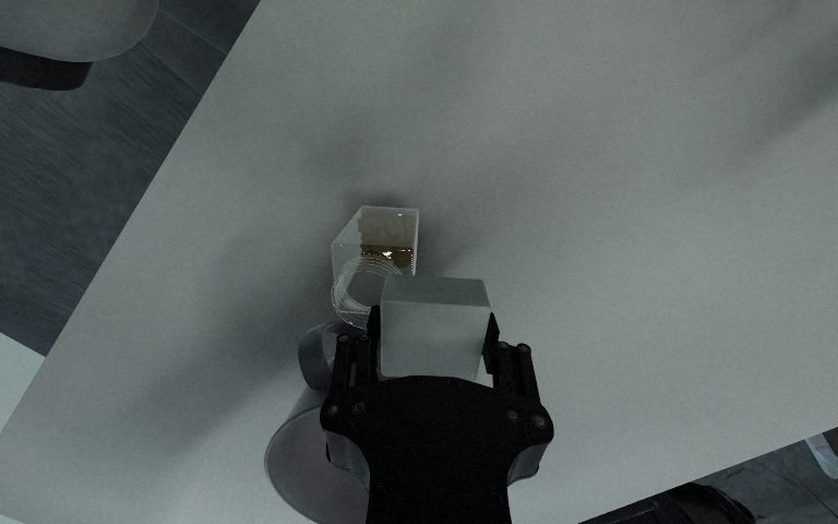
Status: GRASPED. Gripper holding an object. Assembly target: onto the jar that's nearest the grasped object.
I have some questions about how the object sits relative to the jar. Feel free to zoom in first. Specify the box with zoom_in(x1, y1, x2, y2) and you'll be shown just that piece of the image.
zoom_in(300, 170, 590, 460)
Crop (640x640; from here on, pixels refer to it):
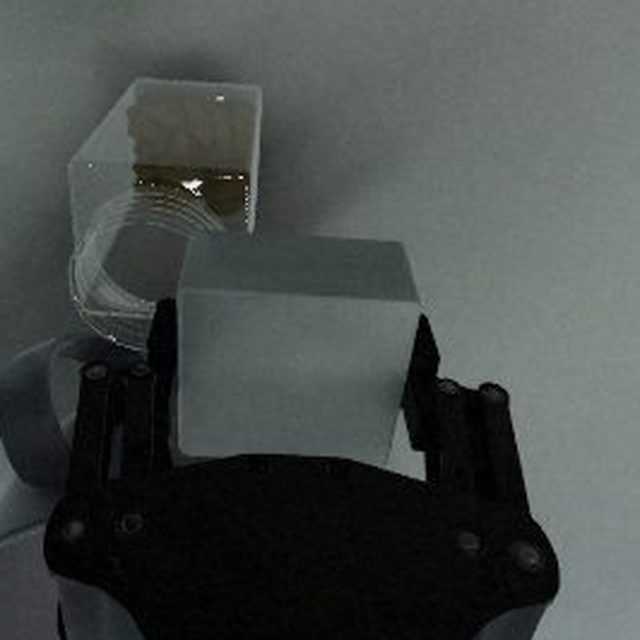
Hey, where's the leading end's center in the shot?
(290, 319)
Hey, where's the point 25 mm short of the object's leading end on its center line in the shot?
(290, 383)
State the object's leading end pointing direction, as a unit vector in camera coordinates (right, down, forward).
[0.03, -0.49, 0.87]
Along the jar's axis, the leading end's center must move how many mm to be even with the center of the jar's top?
4.4 mm
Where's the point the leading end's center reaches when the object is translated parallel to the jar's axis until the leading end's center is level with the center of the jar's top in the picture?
(290, 310)
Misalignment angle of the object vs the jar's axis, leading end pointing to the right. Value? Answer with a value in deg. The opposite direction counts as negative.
-0.5
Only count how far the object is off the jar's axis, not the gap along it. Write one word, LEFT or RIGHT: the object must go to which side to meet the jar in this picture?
LEFT
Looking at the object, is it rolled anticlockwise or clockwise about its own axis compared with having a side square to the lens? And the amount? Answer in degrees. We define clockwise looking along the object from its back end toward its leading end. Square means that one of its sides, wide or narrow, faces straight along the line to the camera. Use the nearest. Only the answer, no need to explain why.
Clockwise, 4.4 deg
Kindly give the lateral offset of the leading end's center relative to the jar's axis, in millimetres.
42.1 mm
